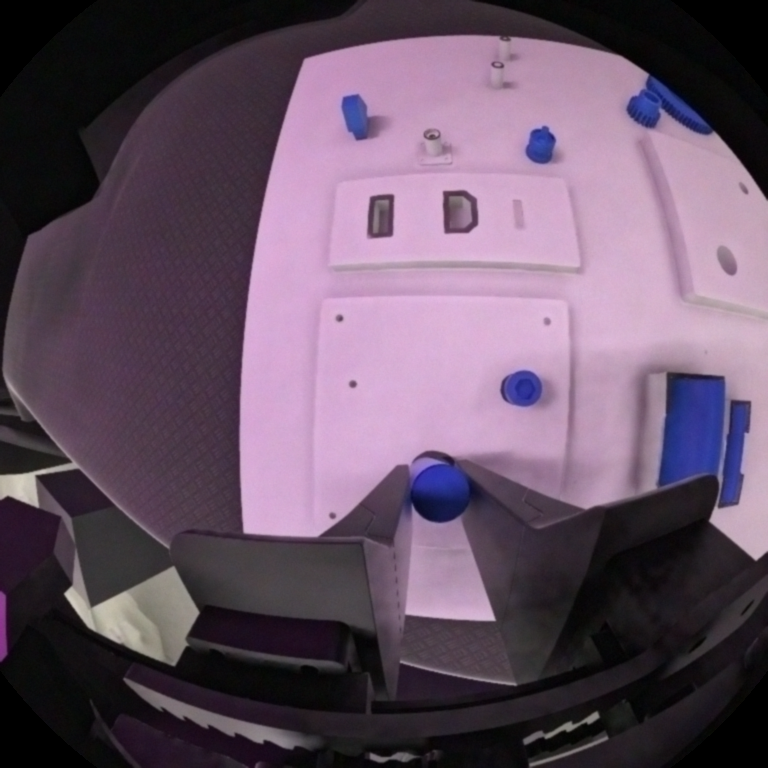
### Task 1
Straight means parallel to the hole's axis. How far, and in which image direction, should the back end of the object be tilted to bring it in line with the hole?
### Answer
10° to the left

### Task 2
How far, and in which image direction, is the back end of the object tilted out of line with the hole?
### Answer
10° to the right

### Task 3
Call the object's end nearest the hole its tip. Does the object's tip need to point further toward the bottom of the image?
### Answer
No

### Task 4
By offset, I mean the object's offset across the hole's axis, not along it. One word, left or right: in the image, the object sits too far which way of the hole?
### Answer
left
